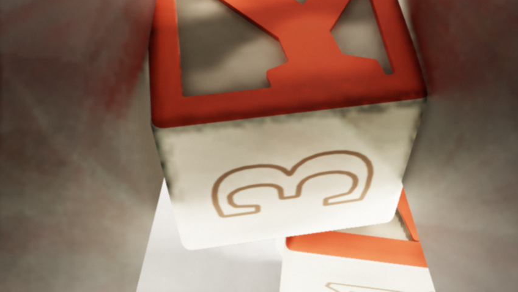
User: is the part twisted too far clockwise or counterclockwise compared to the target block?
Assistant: counterclockwise
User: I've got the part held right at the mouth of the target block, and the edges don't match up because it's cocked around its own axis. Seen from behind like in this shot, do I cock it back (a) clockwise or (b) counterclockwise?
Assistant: a
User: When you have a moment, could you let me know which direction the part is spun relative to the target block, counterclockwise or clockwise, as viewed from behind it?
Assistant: Counterclockwise
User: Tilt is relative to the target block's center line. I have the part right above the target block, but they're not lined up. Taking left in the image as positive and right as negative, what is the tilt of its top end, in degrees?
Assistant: 2°
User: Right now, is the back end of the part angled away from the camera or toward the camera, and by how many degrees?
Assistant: Away from the camera, 7 degrees
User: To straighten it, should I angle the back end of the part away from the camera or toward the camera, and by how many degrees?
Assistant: Toward the camera, 7 degrees
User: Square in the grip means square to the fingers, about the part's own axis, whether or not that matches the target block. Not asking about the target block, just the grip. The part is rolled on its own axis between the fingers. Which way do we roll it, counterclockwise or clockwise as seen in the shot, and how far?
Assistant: Clockwise, 7°
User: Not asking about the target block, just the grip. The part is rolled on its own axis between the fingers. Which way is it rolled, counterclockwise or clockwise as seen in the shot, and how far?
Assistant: Counterclockwise, 7°
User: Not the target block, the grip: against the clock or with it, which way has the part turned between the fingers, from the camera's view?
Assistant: against
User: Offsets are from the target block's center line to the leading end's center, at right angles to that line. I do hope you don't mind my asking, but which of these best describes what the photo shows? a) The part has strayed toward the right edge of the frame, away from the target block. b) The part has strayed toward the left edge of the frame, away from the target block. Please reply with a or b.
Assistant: b
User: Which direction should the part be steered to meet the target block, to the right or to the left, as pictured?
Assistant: It should be steered to the right.
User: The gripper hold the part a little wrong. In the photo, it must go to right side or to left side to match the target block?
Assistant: Right side
